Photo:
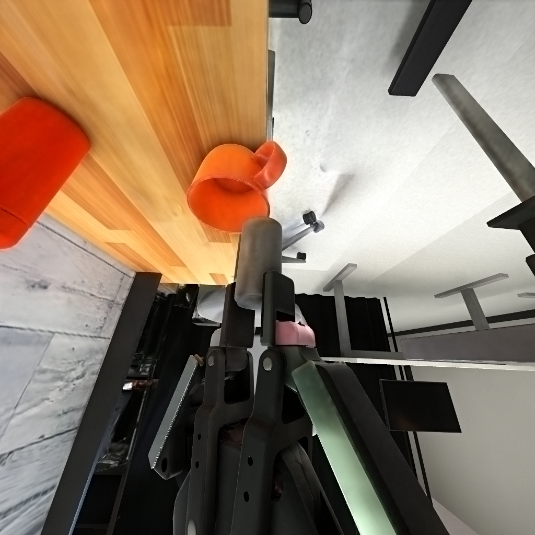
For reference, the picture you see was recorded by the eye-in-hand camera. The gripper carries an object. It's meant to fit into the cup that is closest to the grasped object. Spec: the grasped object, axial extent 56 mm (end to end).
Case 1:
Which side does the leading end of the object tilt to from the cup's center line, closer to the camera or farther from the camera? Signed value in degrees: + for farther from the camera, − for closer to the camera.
0
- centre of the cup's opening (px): [229, 210]
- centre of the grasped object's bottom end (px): [262, 228]
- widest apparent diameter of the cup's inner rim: 79 px
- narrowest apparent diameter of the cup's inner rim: 52 px
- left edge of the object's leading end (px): [242, 226]
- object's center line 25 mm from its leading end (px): [260, 260]
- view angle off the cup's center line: 50°
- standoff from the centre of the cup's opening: 12.3 mm
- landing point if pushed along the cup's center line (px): [263, 215]
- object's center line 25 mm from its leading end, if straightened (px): [260, 260]
